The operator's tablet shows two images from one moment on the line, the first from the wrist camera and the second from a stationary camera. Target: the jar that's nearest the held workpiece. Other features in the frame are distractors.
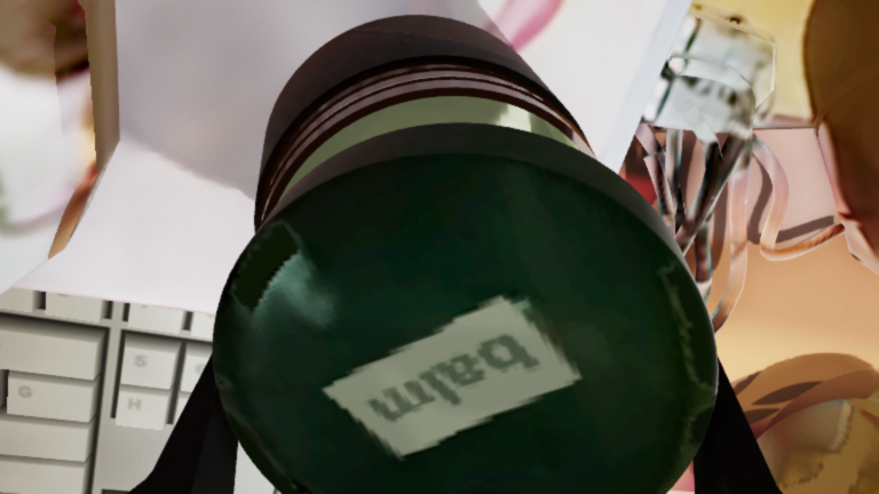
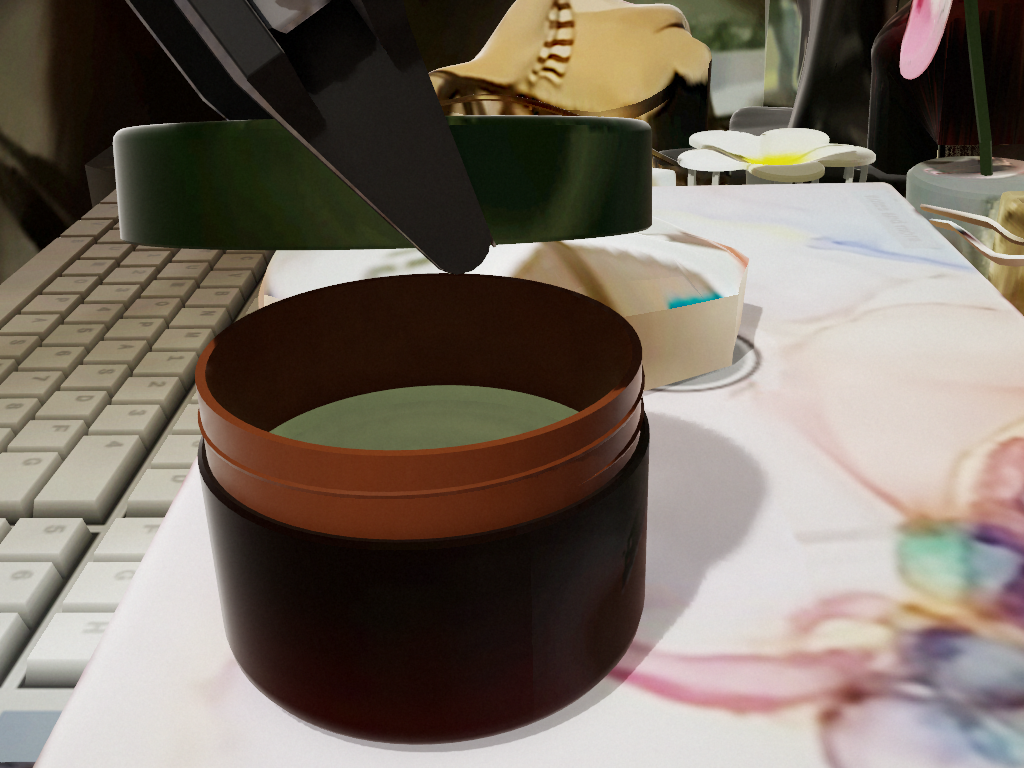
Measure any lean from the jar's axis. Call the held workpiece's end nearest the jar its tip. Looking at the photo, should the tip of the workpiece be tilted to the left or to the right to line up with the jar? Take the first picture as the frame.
To the left.
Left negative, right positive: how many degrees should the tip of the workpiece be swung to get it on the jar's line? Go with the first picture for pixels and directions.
-13°
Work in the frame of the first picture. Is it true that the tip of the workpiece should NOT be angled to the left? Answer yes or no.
no
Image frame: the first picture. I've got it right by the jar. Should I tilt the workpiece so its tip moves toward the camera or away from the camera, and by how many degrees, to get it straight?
Tip toward the camera, 8°
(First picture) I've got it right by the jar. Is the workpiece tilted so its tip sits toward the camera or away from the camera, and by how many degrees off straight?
Tip away from the camera, 8°
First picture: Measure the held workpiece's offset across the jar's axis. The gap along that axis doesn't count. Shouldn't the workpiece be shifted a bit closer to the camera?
Yes
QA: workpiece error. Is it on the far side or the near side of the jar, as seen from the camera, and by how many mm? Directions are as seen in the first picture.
Far side, 3 mm
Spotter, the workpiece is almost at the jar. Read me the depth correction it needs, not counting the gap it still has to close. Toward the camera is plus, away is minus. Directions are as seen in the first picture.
+3 mm
